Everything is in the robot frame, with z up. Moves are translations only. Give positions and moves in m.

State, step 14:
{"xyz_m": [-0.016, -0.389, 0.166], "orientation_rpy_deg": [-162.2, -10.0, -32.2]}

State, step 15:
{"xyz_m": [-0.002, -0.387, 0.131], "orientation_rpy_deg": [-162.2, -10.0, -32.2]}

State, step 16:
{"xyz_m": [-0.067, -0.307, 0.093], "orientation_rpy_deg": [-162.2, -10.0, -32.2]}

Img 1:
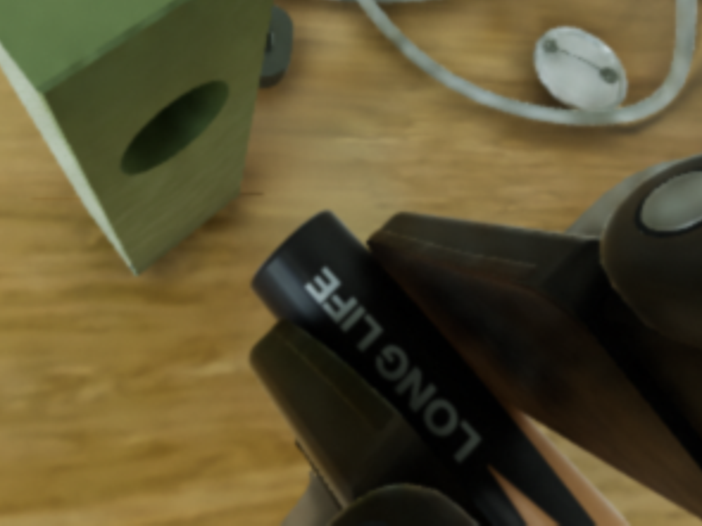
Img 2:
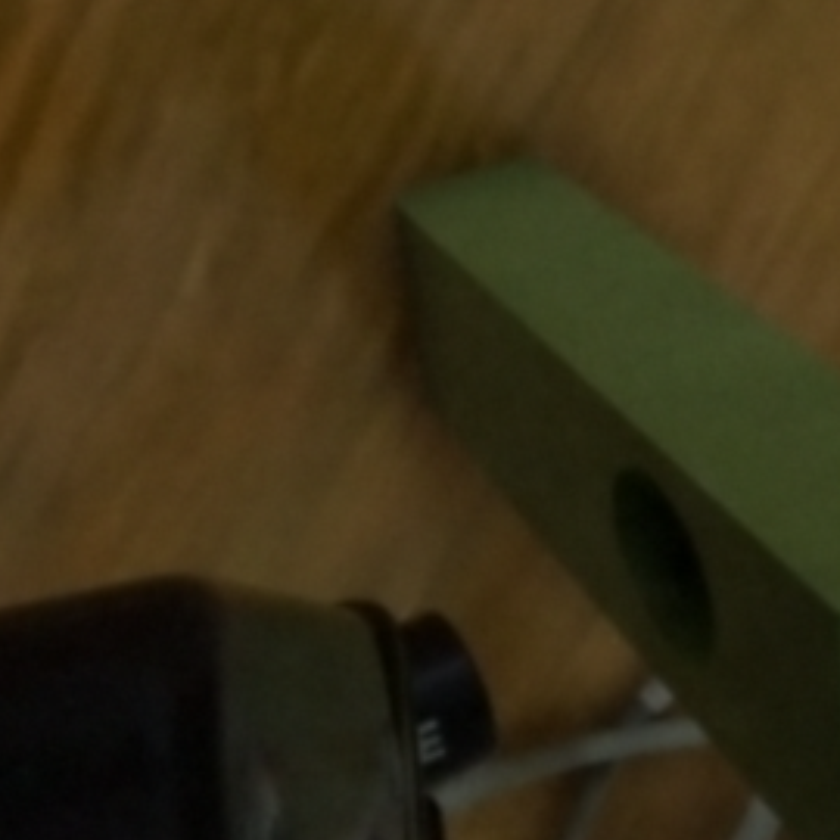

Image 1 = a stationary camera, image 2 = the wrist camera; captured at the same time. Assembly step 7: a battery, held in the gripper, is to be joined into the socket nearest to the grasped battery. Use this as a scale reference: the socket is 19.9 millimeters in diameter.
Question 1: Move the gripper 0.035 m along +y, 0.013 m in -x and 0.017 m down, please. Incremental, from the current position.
[-0.013, 0.035, -0.017]
